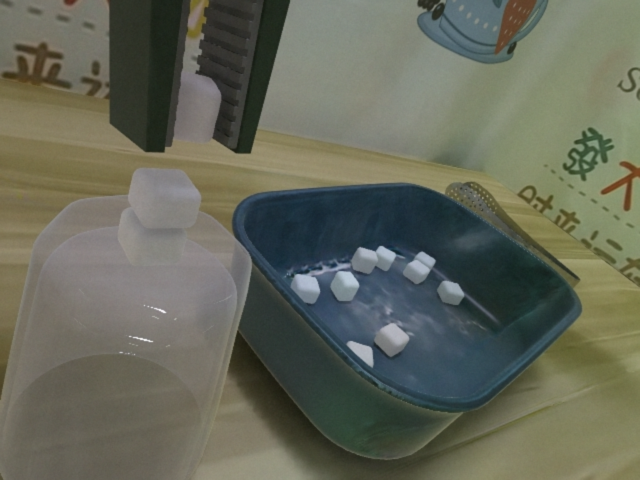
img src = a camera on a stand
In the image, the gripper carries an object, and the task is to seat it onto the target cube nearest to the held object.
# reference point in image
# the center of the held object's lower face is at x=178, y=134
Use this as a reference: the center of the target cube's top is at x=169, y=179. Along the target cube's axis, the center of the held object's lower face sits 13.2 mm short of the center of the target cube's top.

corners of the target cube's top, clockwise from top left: x=135, y=164, x=184, y=167, x=203, y=193, x=152, y=192
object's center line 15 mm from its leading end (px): x=189, y=81
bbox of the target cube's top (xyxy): [135, 164, 203, 193]
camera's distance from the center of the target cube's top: 14.4 cm
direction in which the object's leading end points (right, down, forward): [-0.33, 0.81, 0.48]
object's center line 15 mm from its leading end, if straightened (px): x=191, y=82
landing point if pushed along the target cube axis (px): x=168, y=175
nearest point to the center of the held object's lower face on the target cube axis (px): x=179, y=137
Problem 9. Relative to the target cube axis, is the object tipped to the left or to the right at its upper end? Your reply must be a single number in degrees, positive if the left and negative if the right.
2
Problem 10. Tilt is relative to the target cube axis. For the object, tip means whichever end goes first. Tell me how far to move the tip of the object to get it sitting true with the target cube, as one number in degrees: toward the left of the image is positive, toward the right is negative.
2°
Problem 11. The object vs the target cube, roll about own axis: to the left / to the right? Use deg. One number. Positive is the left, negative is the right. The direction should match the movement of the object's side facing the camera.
10
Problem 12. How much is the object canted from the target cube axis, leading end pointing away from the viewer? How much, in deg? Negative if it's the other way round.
0
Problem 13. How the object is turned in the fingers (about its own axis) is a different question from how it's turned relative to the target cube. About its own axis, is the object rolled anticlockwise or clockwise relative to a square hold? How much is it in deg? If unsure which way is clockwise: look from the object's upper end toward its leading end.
clockwise, 15 degrees
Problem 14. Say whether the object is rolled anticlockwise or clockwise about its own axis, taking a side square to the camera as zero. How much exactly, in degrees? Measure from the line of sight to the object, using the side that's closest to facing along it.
anticlockwise, 15 degrees
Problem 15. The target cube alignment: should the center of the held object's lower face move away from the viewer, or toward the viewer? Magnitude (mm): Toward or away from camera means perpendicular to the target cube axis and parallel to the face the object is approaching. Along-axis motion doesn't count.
toward, 2.2 mm
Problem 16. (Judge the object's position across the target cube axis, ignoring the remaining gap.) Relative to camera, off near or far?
Far
